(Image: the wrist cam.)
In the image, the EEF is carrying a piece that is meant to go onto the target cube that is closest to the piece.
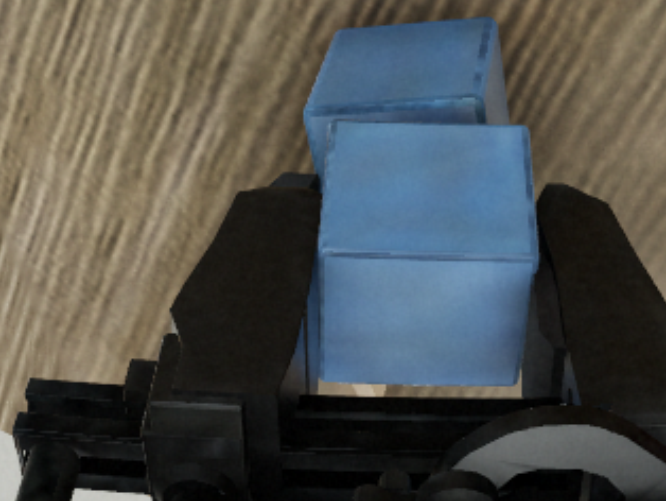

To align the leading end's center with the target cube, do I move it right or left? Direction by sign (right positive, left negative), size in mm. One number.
-3.2
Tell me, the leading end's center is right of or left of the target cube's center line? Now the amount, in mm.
3.2 mm right
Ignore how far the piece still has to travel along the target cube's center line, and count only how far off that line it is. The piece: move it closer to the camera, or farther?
Farther
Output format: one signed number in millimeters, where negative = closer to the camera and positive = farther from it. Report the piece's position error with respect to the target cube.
-4.9
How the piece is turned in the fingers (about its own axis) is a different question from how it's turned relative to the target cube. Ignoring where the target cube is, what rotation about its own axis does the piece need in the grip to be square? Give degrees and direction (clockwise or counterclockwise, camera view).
2° counterclockwise
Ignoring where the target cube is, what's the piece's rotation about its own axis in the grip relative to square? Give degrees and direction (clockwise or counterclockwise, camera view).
2° clockwise
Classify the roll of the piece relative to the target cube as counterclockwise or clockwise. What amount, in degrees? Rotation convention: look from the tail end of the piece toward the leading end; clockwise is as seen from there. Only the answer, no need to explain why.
12° clockwise
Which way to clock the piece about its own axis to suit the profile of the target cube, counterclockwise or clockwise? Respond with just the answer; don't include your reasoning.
Counterclockwise
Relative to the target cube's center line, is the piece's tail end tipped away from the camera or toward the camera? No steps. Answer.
Away
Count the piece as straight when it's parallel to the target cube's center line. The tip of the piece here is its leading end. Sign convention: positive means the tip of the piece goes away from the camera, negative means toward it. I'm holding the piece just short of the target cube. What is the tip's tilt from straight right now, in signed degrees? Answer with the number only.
-10
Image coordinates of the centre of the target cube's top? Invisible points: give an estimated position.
(404, 186)
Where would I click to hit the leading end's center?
(424, 190)
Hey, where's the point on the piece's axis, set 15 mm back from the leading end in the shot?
(424, 263)
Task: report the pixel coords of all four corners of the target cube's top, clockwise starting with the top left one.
(298, 109), (482, 97), (506, 258), (333, 266)
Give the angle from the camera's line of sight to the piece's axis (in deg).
45
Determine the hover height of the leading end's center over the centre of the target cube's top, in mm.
7.1
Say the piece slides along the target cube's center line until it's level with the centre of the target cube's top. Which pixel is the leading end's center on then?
(430, 166)
